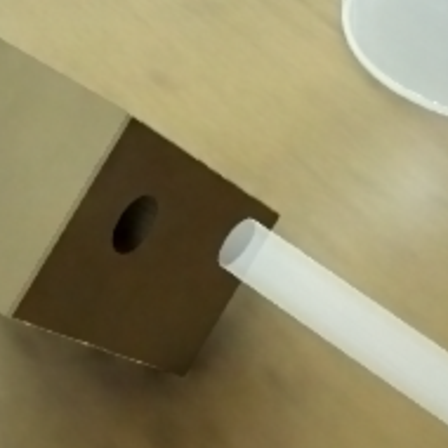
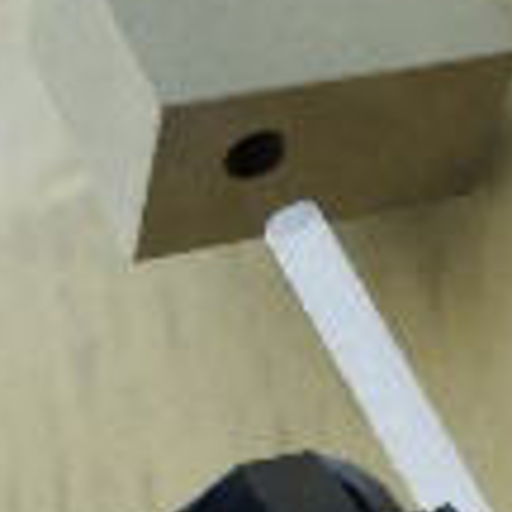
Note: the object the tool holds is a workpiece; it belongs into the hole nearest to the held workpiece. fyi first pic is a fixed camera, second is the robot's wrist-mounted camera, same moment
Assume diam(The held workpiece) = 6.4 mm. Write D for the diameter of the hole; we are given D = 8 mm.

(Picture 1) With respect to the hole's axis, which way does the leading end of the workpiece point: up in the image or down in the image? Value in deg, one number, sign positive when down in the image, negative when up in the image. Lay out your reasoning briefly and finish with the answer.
Leading end at (237, 242)
20 mm back along its center line: (376, 338)
If it were straight, that would be at (379, 327)
The difference has a component of 10.8 px down in the image
At about 9.23 px/mm, that's 10.8 / 9.23 = 1.2 mm
Its rear end leans asin(1.2 / 20) = 3° that way, so its leading end points up in the image
Answer: -3

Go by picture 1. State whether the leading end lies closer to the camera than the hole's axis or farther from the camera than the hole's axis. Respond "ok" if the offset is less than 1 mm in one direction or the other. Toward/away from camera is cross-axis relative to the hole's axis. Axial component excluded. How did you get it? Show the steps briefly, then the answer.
Picture 1: leading end at (237, 242), hole at (135, 224)
Picture 2: leading end at (291, 221), hole at (255, 155)
Let g be the gap along the axis, d the offset away from picture 1's camera, and s the offset downward in picture 1
s ≈ -4.5 mm
In picture 1 it looks 11.0 mm out along the axis: 0.87 g + 0.49 d + 0.01 s = 11.0
In picture 2 it looks -0.1 mm across the axis (right is positive): 0.87 d - 0.5 s = -0.1
Solving: g = 14.2 mm, d = -2.7 mm
Answer: closer

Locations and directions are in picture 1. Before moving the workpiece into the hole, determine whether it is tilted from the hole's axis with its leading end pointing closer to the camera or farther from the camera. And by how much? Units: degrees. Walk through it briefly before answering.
Leading end at (237, 242)
20 mm back along its center line: (376, 338)
If it were straight, that would be at (379, 327)
The difference has a component of 3.1 px farther from the camera
At about 3.12 px/mm, that's 3.1 / 3.12 = 1.0 mm
Its rear end leans asin(1.0 / 20) = 3° that way, so its leading end points closer to the camera
Answer: 3 degrees closer
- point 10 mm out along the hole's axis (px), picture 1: (198, 263)
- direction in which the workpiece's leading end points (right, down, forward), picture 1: [-0.76, -0.50, 0.43]
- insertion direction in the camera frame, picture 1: [-0.77, -0.43, 0.47]
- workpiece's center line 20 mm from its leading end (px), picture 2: (372, 363)
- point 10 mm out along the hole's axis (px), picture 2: (289, 217)
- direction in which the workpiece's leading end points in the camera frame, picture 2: [-0.49, -0.77, 0.40]
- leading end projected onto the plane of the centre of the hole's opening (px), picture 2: (241, 131)
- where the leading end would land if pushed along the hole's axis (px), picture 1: (145, 186)

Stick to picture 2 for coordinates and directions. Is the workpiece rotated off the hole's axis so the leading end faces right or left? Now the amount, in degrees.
1 degree left
